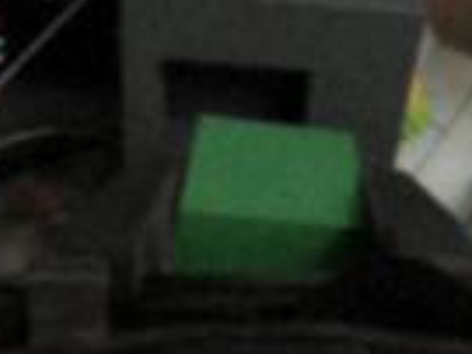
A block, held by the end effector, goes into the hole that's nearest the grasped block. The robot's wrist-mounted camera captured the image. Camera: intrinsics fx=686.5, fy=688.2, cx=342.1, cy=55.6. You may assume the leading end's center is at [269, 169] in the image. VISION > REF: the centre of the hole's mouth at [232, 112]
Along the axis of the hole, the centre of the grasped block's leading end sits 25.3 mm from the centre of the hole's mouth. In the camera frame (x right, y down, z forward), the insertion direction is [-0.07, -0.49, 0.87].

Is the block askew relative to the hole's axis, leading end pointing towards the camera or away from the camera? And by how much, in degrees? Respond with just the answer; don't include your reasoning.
5° away
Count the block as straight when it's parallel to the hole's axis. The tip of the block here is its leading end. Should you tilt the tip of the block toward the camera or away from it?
toward
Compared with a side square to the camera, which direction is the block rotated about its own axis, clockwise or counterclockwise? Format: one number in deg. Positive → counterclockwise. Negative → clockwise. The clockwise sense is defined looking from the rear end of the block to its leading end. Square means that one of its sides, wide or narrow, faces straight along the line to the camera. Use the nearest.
-7
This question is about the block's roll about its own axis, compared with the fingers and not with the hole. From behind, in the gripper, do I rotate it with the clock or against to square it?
against
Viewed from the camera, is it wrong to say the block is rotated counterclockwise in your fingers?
Yes
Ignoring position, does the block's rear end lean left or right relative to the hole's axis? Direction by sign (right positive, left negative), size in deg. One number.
0
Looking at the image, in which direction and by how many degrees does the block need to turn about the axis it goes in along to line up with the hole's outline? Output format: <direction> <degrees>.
counterclockwise 3
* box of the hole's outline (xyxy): [155, 57, 313, 161]
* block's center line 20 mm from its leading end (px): [268, 219]
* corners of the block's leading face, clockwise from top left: [199, 113], [352, 133], [333, 219], [188, 204]
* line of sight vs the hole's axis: 34°
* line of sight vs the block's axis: 33°
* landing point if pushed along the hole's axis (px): [271, 112]
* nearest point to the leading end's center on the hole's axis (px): [224, 169]
